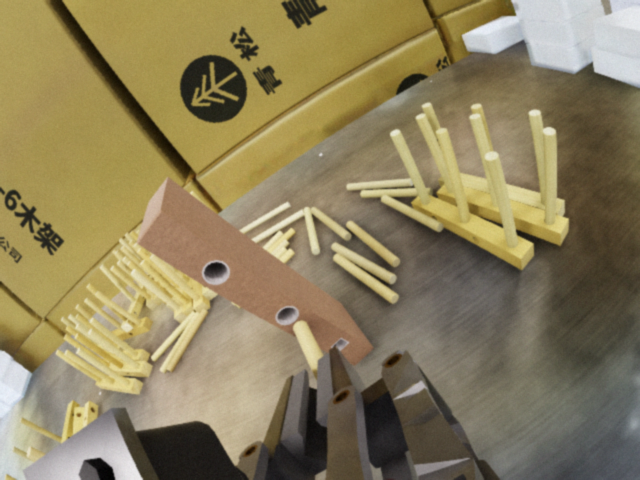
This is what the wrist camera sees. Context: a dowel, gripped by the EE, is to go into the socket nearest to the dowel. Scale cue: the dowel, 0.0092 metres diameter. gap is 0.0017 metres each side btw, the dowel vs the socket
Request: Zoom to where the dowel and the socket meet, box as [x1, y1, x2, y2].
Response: [240, 280, 340, 380]
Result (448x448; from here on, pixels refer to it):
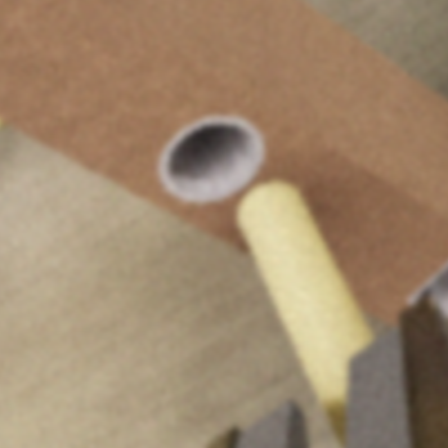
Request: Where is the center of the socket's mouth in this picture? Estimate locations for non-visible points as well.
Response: [212, 160]
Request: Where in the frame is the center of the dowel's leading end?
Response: [268, 205]
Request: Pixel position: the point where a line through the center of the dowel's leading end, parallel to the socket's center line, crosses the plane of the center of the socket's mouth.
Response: [260, 190]
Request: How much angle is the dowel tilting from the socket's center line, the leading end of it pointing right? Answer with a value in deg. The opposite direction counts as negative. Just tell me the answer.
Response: 1.5
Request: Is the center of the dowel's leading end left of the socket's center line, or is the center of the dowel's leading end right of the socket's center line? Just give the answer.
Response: Right
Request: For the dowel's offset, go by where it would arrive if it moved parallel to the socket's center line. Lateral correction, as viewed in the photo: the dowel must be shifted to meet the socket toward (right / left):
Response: Left
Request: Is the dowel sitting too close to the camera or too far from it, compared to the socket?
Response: Too far
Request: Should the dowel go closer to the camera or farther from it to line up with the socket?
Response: Closer
